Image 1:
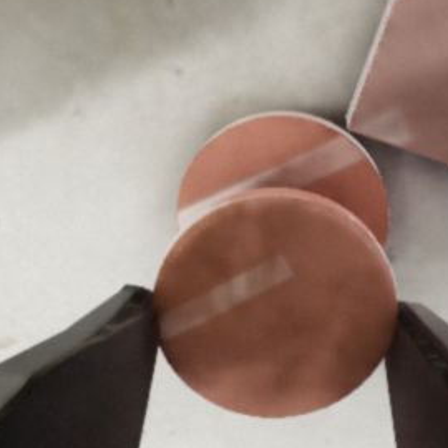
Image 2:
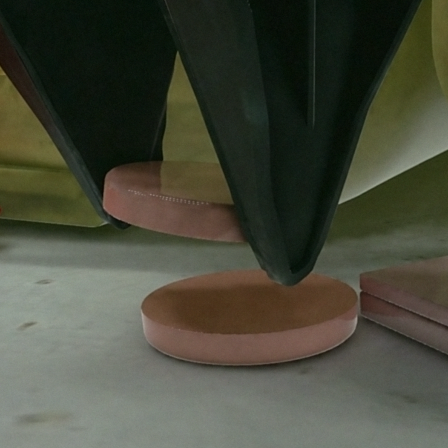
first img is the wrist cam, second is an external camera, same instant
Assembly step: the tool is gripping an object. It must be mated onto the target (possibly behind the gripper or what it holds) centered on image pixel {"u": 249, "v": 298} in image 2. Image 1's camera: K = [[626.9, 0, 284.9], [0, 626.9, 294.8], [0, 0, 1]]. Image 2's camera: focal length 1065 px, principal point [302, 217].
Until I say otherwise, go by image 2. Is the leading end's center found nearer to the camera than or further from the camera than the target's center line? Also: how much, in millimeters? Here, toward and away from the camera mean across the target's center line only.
7 mm nearer
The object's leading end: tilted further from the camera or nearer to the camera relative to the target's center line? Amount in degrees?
0°
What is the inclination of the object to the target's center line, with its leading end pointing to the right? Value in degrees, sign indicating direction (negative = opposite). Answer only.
-8
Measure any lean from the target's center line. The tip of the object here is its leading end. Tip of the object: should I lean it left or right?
Right.
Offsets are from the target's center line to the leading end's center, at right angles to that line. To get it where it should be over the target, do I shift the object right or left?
right
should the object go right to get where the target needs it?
yes
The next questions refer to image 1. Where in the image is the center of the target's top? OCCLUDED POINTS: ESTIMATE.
[282, 223]
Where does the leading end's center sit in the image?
[275, 303]
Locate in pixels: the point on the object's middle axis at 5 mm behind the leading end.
[275, 312]
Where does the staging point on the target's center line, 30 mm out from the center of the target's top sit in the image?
[273, 277]
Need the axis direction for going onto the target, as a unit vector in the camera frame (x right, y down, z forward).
[0.06, -0.50, 0.86]
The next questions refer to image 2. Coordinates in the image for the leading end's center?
[217, 213]
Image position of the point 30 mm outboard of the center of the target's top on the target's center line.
[245, 186]
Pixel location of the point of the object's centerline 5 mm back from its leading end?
[219, 194]
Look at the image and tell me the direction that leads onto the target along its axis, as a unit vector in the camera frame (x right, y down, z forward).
[0.03, 0.97, 0.22]
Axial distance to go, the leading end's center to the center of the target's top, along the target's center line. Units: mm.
25 mm
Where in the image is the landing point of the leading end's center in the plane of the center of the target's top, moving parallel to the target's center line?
[222, 307]
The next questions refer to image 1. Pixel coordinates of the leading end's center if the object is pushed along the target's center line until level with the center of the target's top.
[281, 257]
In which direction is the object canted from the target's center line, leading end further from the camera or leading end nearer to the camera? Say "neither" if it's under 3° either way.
further
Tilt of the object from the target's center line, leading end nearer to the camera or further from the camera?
further
